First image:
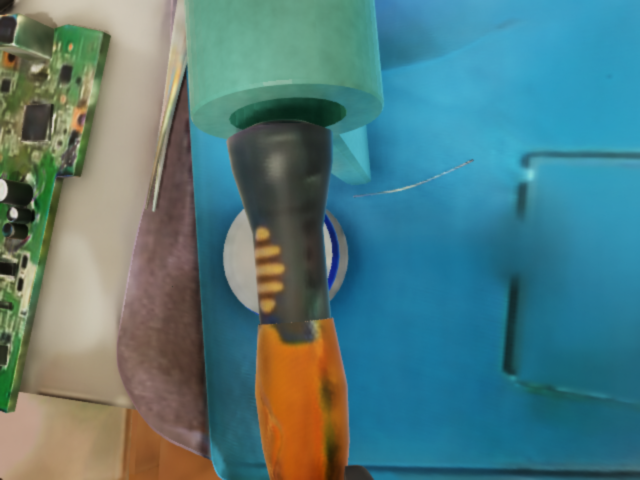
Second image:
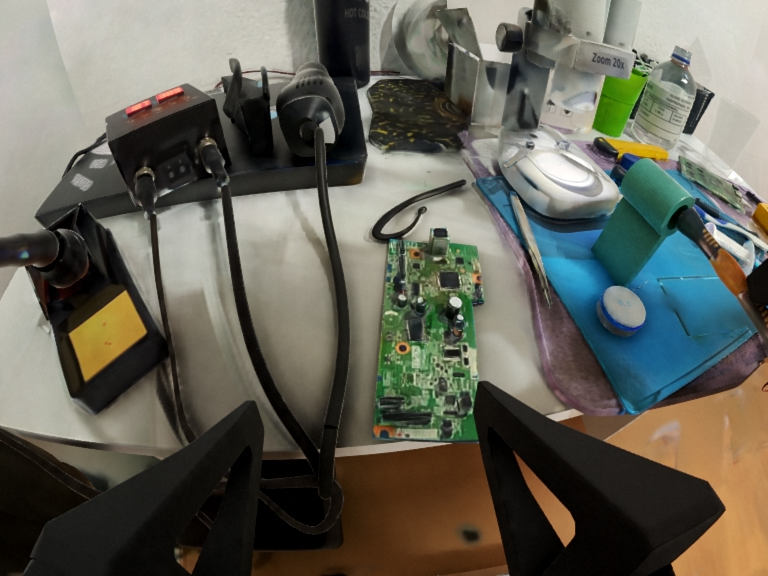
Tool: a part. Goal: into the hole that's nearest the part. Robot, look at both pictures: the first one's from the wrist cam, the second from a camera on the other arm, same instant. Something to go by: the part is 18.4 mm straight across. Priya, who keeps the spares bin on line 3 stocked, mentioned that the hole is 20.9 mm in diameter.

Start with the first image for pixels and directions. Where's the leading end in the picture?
(279, 127)
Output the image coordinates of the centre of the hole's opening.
(288, 117)
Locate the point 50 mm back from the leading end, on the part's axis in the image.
(304, 420)
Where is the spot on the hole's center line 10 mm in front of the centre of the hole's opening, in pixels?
(292, 171)
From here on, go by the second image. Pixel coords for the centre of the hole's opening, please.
(678, 217)
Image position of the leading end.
(683, 216)
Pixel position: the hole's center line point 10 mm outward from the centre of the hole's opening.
(687, 228)
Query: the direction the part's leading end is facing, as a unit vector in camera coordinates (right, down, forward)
[-0.25, -0.76, 0.60]
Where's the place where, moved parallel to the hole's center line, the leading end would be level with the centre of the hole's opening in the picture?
(680, 213)
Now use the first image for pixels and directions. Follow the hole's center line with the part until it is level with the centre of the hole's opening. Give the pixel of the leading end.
(278, 112)
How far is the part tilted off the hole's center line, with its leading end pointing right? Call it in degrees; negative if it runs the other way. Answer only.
-0.6
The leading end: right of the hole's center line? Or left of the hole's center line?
Left
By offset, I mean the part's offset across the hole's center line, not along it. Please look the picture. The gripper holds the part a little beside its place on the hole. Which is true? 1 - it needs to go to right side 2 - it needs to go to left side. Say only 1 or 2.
1
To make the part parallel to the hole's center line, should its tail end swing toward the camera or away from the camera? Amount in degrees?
Toward, 1.7 degrees
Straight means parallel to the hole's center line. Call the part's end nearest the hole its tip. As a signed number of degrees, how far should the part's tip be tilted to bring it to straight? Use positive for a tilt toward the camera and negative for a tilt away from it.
-1.7°
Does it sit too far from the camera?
No.
